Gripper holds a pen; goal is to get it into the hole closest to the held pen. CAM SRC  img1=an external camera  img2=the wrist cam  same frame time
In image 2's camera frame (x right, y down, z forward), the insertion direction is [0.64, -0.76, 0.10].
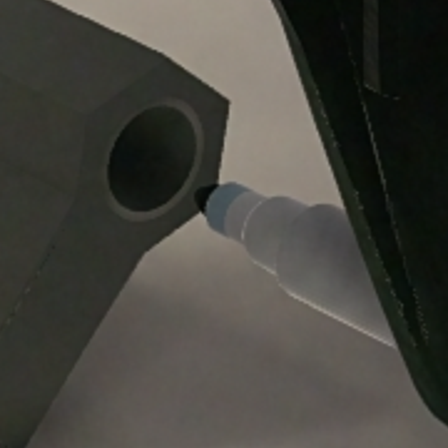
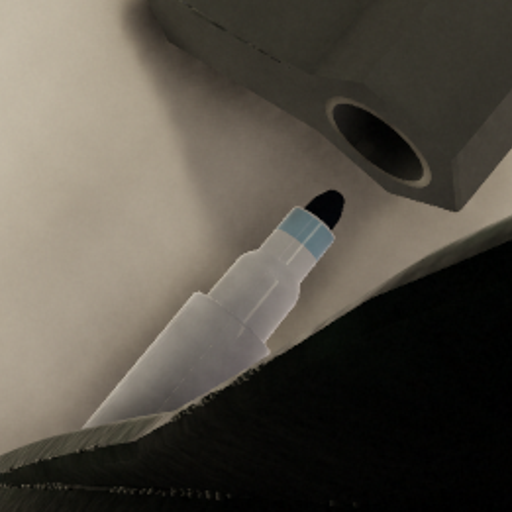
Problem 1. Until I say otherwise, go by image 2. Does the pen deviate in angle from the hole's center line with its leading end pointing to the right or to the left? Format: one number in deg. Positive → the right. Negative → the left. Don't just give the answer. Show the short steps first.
Leading end at [339, 193]
20 mm back along its center line: [207, 353]
If it were straight, that would be at [206, 352]
The difference has a component of 1.3 px to the right
At about 10.63 px/mm, that's 1.3 / 10.63 = 0.1 mm
Its rear end leans asin(0.1 / 20) = 0° that way
Final answer: 0

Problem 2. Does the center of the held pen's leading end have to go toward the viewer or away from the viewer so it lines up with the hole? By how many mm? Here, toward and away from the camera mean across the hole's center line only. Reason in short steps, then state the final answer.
Image 2: leading end at [339, 193], hole at [377, 143]
Image 1: leading end at [199, 193], hole at [152, 159]
Let g be the gap along the axis, d the offset away from image 2's camera, and s the offset to the right in image 2
s ≈ 0.3 mm
In image 2 it looks 5.9 mm out along the axis: 0.94 g + 0.34 d = 5.9
In image 1 it looks 1.0 mm across the axis (down is positive): 0.5 d - 0.87 s = 1.0
Solving: g = 5.4 mm, d = 2.5 mm
Final answer: 2.5 mm toward
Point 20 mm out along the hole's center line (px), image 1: [289, 227]
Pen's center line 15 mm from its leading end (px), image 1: [304, 245]
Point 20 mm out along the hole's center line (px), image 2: [242, 304]
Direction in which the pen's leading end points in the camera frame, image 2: [0.64, -0.76, 0.10]
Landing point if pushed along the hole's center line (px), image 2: [373, 152]
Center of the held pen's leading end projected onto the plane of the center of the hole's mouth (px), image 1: [163, 175]
